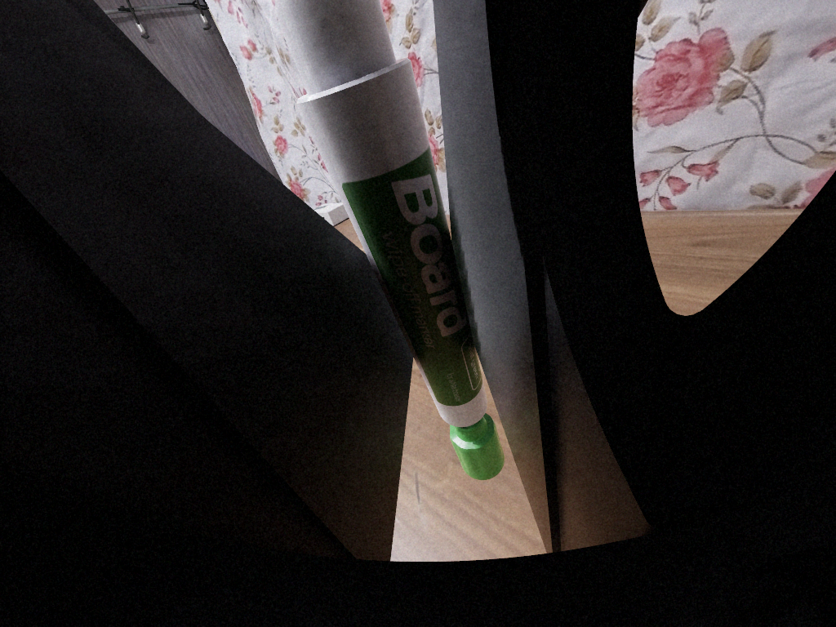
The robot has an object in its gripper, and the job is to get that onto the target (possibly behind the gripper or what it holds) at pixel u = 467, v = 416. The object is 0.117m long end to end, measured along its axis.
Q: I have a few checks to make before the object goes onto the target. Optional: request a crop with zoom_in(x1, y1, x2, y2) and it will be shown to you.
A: zoom_in(380, 310, 510, 440)
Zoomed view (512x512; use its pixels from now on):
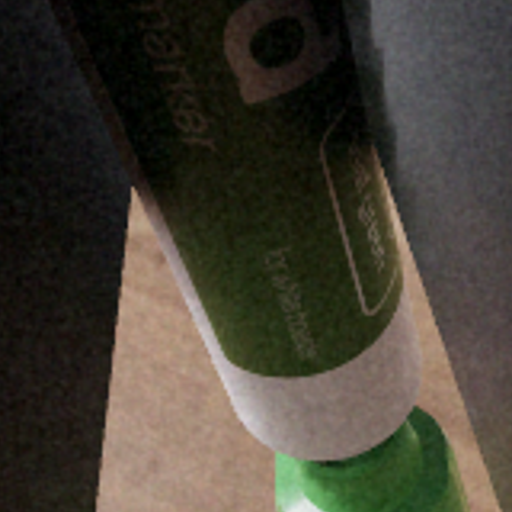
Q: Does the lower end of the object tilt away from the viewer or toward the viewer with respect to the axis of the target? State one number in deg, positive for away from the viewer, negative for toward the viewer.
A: 8
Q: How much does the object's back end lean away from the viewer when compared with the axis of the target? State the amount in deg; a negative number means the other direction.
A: -8
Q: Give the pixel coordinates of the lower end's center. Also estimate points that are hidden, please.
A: (324, 370)
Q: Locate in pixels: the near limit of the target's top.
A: (362, 471)
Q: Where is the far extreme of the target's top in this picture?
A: (327, 373)
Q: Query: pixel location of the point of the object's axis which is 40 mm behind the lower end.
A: (219, 57)
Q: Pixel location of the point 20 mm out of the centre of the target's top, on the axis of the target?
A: (290, 269)
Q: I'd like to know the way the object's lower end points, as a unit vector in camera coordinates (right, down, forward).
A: [0.27, 0.71, 0.65]
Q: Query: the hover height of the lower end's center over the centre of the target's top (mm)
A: 4.6 mm
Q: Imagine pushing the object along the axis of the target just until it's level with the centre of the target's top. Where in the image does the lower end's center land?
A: (336, 402)
